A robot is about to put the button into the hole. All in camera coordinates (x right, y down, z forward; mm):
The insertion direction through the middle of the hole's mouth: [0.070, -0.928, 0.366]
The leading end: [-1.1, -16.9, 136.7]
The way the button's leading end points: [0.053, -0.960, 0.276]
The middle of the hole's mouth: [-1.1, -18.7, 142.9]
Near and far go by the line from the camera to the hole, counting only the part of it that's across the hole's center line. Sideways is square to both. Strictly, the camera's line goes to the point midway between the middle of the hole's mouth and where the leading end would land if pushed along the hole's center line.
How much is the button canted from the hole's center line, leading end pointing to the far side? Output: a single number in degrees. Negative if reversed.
-5
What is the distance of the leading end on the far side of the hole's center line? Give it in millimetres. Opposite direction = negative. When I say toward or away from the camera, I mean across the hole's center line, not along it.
-5.2
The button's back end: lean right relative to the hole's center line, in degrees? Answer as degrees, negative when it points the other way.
1
